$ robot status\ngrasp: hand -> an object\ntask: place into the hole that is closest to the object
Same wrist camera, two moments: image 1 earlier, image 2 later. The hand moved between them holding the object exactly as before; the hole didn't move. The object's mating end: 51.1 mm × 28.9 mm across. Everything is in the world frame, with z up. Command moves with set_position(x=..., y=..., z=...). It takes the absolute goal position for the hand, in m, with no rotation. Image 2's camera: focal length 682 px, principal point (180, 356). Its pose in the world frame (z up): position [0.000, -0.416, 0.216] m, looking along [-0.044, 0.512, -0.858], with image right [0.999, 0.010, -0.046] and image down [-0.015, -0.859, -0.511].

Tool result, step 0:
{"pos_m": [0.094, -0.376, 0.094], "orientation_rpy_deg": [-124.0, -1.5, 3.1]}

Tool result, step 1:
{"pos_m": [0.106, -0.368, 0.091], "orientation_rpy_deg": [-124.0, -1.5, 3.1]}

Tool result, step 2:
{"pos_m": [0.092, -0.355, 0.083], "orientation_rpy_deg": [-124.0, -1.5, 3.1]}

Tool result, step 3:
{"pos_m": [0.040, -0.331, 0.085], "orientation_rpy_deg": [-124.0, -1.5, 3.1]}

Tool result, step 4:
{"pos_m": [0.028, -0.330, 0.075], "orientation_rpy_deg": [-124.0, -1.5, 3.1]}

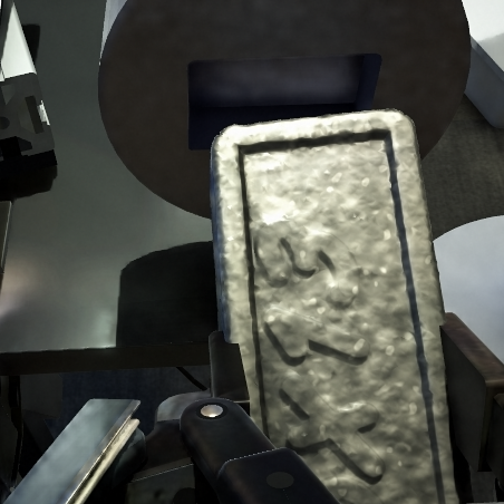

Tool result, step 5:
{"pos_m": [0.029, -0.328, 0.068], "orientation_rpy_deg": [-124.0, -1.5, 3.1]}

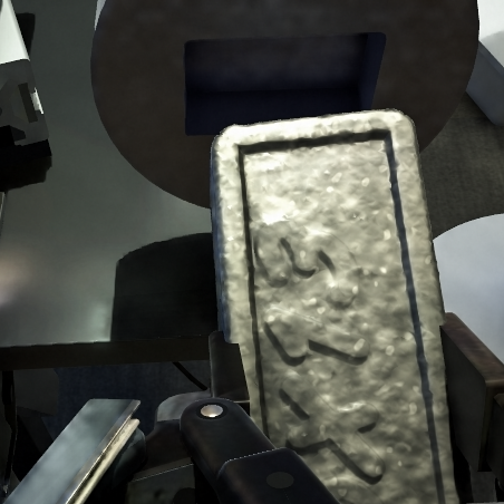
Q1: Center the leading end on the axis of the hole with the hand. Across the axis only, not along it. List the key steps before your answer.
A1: Now at [0.029, -0.328, 0.068]
Move by [-0.005, 0.000, -0.001]
x: 0.029 - 0.005 = 0.024
y: -0.328 + 0.000 = -0.328
z: 0.068 - 0.001 = 0.067
Final answer: set_position(x=0.024, y=-0.328, z=0.067)
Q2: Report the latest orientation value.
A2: [-124.0, -1.5, 3.1]
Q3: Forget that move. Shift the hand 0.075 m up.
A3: set_position(x=0.029, y=-0.328, z=0.143)
